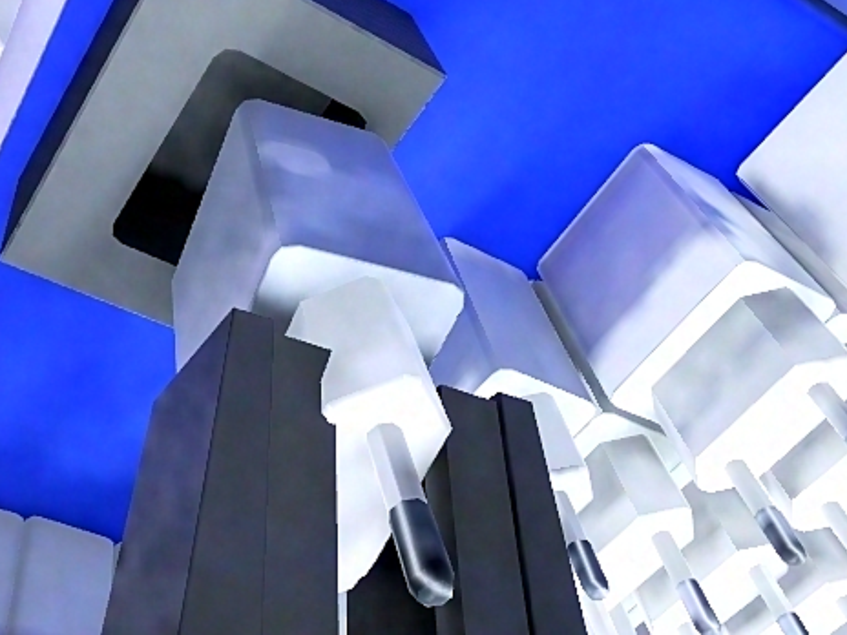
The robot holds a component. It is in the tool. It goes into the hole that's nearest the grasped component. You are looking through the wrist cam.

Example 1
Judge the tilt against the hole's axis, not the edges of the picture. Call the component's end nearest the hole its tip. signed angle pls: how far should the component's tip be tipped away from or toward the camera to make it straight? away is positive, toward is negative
-3°
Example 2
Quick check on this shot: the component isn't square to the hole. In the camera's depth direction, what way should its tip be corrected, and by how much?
Toward the camera, 3°
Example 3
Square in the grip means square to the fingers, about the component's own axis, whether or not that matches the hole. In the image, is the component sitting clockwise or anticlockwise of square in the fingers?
anticlockwise
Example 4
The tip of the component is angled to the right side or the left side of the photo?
It is angled to the left side.
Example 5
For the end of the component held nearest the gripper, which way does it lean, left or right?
right
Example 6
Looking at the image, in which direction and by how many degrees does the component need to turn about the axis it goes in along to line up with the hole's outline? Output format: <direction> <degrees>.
clockwise 11
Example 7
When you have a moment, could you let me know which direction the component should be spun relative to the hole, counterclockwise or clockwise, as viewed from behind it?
Clockwise
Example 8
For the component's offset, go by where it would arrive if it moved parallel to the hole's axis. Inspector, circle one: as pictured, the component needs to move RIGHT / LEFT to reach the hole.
Left
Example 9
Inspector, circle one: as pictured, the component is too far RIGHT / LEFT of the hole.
Right
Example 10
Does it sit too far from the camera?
Yes.
